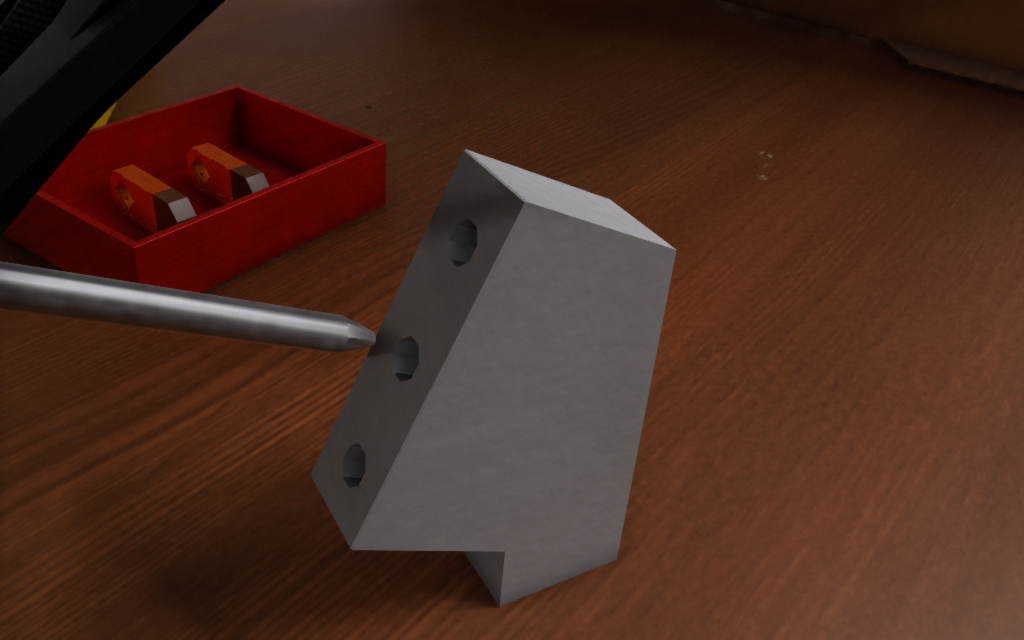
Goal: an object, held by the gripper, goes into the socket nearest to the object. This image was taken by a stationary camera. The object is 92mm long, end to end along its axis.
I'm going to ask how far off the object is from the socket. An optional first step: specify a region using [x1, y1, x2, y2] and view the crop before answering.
[240, 140, 580, 480]
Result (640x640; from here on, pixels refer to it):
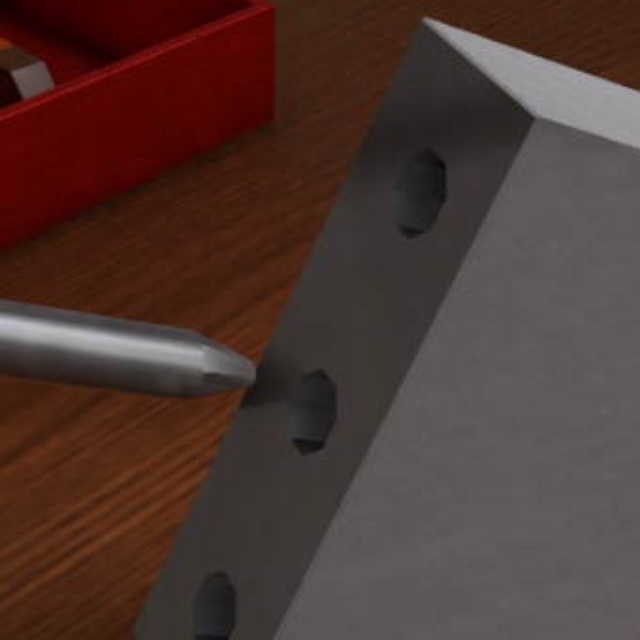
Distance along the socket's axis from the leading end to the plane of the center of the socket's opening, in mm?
13 mm
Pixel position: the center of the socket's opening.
[312, 412]
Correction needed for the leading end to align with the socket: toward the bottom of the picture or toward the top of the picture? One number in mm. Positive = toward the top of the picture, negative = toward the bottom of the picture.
-3
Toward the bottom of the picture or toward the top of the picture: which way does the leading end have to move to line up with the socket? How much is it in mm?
3 mm down
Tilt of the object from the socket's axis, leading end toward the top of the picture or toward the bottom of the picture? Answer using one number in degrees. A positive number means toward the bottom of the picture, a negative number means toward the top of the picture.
-1
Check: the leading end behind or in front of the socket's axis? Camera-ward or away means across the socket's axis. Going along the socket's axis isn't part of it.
in front
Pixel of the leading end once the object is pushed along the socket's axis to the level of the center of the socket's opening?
[354, 393]
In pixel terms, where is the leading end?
[251, 375]
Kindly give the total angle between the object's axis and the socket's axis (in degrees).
1
